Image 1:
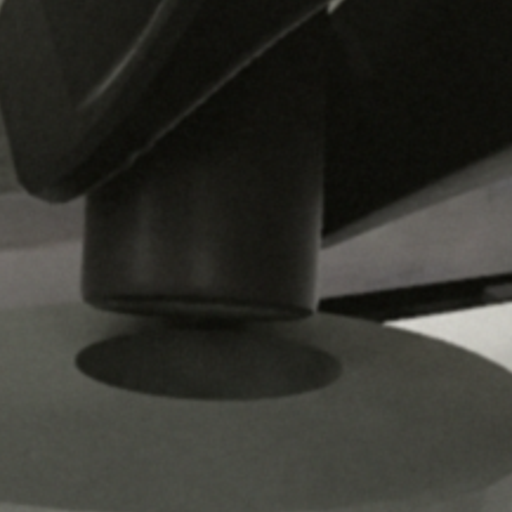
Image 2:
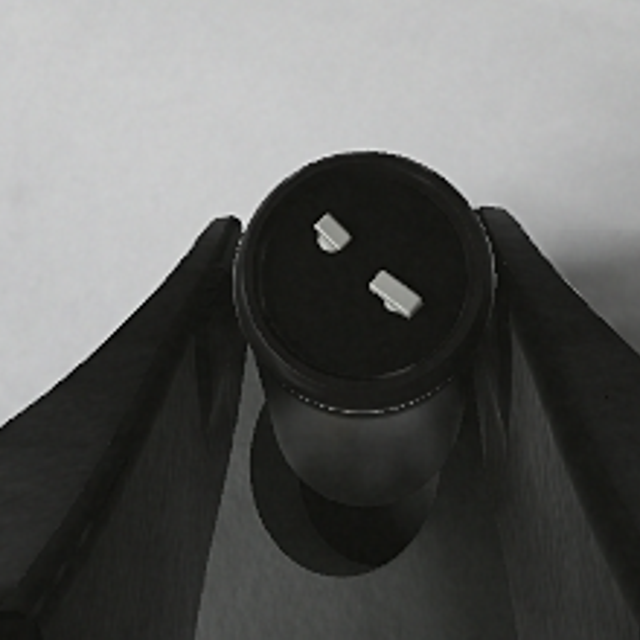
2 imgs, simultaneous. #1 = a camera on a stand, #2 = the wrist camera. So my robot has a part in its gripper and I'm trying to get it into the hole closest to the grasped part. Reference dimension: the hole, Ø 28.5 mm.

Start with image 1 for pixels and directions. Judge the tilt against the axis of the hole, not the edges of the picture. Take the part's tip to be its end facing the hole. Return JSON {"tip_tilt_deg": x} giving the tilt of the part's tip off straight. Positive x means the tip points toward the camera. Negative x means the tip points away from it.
{"tip_tilt_deg": 16}

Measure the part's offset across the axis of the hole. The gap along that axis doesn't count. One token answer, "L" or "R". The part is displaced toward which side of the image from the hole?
L

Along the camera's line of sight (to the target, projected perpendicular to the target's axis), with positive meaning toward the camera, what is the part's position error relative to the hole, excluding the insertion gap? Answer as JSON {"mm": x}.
{"mm": -7.9}
